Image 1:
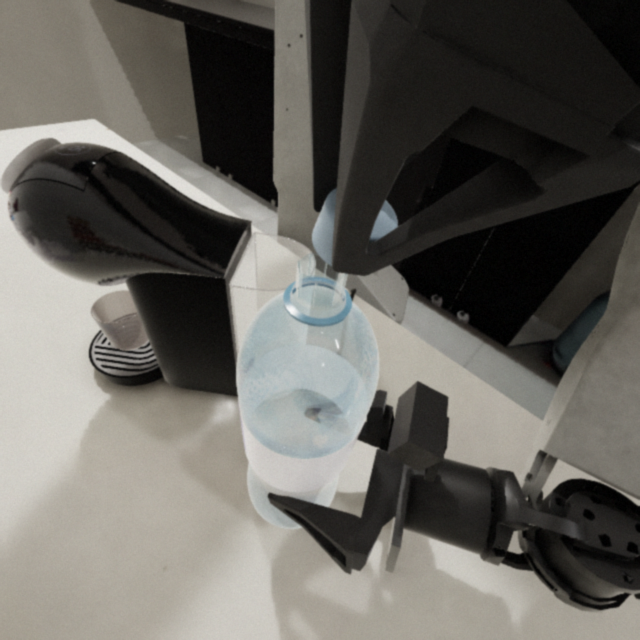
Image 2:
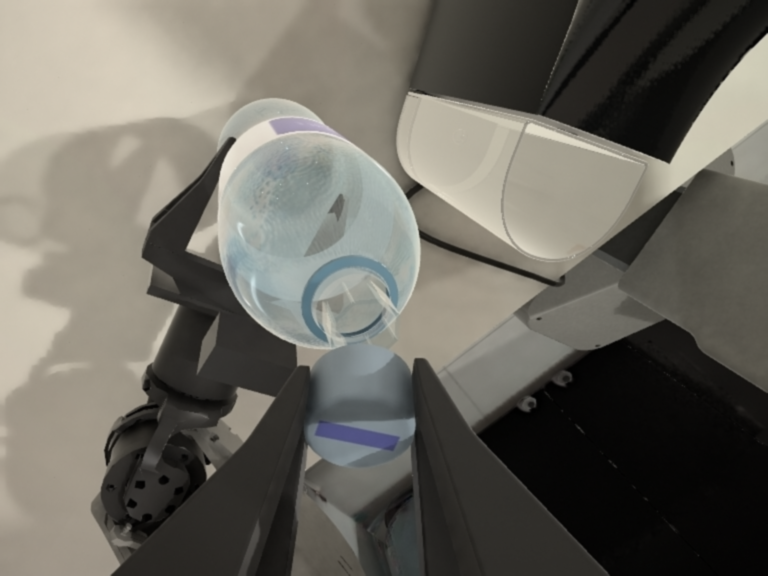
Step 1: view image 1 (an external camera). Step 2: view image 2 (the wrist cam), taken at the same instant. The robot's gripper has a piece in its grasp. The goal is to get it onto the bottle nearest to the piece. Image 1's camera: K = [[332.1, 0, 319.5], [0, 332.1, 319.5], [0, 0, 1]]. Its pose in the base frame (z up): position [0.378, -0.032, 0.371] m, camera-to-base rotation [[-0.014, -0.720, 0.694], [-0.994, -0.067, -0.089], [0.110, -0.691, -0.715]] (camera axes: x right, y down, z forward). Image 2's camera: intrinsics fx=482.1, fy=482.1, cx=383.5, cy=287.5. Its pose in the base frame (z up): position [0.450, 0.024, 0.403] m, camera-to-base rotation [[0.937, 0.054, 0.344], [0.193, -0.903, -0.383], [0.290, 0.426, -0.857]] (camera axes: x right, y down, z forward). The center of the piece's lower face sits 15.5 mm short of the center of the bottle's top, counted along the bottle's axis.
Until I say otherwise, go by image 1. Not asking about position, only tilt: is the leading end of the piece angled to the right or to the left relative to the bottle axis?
Left
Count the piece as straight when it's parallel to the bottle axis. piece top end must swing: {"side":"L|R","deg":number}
{"side":"L","deg":11}
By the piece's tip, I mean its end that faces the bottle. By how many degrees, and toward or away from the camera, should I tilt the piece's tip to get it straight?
12 degrees, toward the camera.
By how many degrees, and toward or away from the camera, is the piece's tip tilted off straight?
12 degrees, away from the camera.
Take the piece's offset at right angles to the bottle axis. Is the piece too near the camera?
Yes
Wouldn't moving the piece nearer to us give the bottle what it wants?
No
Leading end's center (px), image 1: (346, 244)
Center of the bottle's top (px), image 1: (322, 267)
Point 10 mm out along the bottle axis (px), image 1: (325, 247)
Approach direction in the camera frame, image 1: [-0.11, 0.69, 0.71]
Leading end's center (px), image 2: (360, 384)
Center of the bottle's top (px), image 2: (365, 331)
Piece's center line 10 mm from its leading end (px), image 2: (360, 411)
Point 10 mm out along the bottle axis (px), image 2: (375, 349)
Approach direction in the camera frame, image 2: [-0.29, -0.43, 0.86]
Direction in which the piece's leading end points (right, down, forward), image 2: [-0.03, -0.55, 0.84]
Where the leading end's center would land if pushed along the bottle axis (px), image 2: (348, 353)
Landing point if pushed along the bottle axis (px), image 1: (340, 274)
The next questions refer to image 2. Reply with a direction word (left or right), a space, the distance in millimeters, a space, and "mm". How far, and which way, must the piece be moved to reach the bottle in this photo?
right 8 mm
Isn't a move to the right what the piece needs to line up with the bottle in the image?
Yes
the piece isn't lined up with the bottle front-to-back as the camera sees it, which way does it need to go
forward, toward the camera
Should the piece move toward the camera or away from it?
toward
